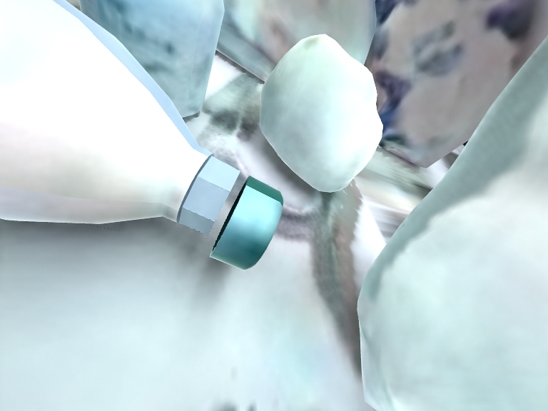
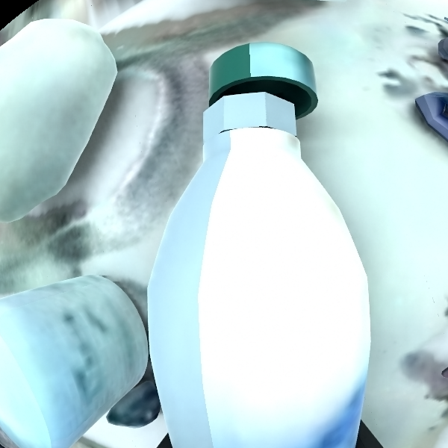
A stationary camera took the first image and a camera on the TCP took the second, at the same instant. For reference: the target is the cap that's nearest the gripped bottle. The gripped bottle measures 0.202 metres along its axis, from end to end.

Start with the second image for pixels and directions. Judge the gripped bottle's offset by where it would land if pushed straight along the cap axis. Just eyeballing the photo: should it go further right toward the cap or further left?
It should go further right.
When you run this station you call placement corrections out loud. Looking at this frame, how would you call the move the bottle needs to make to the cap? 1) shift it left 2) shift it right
2
